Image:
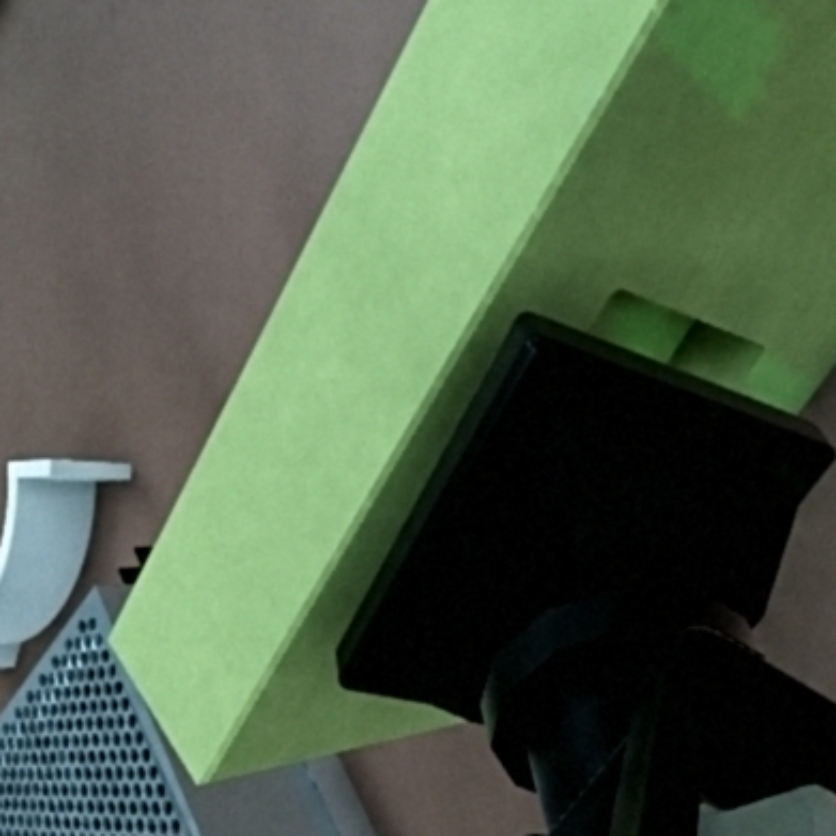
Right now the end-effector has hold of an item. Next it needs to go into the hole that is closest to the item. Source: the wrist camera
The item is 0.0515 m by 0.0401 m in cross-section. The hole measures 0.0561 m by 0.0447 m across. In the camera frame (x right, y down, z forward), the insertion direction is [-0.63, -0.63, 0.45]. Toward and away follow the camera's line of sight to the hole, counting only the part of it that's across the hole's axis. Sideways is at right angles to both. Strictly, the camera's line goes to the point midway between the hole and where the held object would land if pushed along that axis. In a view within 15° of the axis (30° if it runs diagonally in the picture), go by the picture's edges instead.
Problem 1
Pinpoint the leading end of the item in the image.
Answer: (568, 538)

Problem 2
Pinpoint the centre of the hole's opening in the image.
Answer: (590, 484)

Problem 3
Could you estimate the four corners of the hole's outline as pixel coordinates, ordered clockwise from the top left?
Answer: (615, 286), (767, 347), (574, 617), (391, 639)

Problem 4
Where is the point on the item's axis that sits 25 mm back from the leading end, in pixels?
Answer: (620, 699)

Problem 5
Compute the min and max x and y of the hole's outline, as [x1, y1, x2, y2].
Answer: [391, 286, 767, 639]

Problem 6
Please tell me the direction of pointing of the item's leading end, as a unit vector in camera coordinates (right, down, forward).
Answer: [-0.21, -0.63, 0.75]

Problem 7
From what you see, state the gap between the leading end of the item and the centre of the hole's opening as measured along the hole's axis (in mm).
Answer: 13.3 mm

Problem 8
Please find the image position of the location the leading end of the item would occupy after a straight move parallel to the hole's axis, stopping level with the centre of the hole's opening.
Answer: (500, 470)

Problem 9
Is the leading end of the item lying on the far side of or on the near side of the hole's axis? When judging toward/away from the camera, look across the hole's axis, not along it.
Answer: Near side

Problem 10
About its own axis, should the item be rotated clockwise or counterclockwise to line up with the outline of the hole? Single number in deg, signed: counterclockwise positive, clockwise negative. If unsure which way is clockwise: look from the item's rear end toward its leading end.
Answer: -8

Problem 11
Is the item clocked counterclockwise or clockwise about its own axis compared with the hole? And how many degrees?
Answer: Counterclockwise, 8 deg

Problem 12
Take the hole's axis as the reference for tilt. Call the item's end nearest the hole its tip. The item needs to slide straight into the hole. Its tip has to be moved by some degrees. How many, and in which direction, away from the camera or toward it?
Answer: 25 degrees, toward the camera.
